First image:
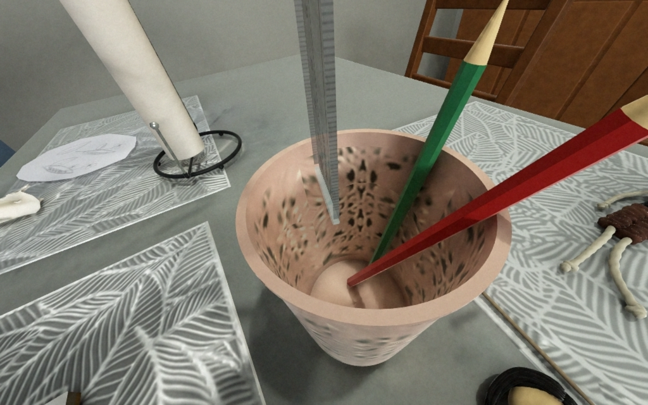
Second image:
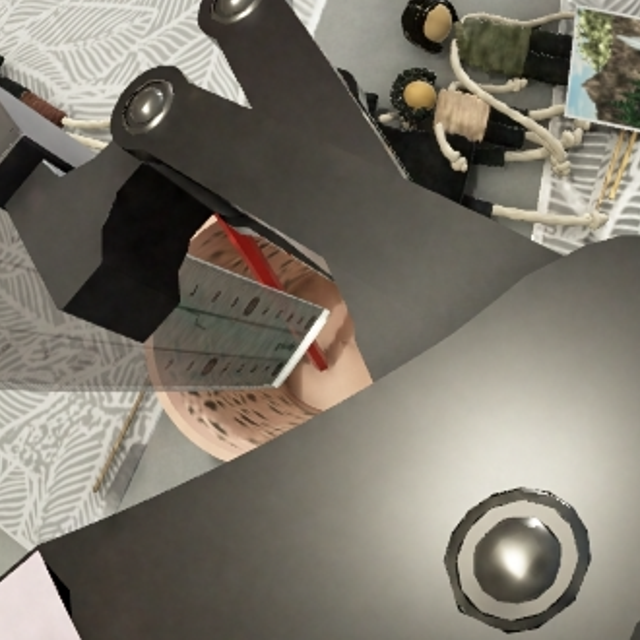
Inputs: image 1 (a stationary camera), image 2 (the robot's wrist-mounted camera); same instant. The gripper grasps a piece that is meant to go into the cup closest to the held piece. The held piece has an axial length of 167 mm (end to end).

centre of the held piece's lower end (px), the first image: [325, 196]
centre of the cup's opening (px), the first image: [360, 187]
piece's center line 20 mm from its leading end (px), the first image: [321, 146]
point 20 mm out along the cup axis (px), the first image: [362, 139]
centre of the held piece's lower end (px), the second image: [303, 349]
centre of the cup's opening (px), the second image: [268, 330]
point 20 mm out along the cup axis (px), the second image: [247, 327]
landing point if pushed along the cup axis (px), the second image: [304, 349]
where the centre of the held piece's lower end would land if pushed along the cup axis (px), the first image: [326, 200]

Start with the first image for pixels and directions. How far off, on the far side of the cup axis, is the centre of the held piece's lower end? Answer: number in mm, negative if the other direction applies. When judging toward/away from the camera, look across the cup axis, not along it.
-5.8

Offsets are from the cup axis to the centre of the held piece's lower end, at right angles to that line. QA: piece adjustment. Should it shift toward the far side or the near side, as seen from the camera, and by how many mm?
Far side, 5.8 mm

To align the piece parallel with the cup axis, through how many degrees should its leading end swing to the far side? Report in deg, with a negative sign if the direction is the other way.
0.0

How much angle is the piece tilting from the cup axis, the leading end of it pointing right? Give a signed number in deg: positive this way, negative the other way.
-1.3

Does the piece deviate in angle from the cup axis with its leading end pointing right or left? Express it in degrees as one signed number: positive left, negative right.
1.3
